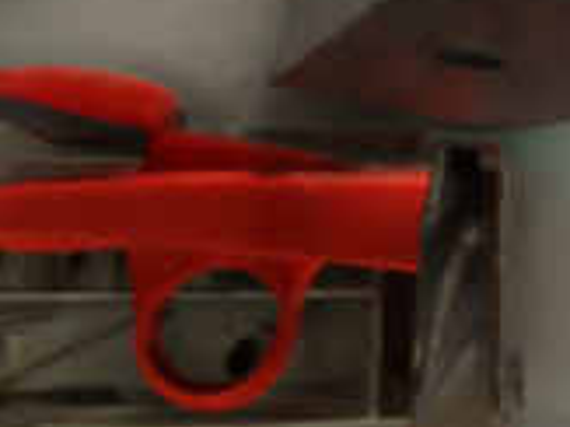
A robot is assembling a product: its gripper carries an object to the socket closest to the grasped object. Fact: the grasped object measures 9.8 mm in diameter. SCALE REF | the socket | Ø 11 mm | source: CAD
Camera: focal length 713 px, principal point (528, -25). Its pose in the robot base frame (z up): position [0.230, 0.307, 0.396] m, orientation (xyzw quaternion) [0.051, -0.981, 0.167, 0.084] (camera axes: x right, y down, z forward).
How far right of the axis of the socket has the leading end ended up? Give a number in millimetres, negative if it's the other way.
0
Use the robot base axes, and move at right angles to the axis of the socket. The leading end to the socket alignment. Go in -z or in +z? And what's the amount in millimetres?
Can't tell exactly from this view: probably between 7 mm -z and 3 mm +z. I'd look again from closer, or from another side.
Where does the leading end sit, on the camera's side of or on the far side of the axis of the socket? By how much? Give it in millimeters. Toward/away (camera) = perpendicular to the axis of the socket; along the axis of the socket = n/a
Can't tell exactly from this view: probably between 9 mm to the camera's side and 1 mm to the far side. A closer look or another angle would help.
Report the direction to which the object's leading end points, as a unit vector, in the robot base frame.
[0.08, -1.00, -0.02]
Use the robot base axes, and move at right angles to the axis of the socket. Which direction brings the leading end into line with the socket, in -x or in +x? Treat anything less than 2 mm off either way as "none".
none
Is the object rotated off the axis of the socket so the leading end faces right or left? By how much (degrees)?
Left, 7.1°
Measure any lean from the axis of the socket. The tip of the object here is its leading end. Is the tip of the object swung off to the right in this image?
No.
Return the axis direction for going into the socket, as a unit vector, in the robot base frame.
[-0.05, -1.00, 0.00]
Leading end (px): (458, 149)
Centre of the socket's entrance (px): (469, 60)
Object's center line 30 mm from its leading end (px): (451, 390)
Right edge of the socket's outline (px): (506, 65)
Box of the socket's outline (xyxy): [433, 50, 506, 69]
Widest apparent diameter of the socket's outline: 74 px
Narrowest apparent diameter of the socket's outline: 16 px
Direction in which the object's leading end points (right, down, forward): [-0.01, -0.94, 0.34]
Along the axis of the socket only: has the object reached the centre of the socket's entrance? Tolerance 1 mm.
No
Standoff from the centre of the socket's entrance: 13 mm
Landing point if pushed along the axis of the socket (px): (471, 58)
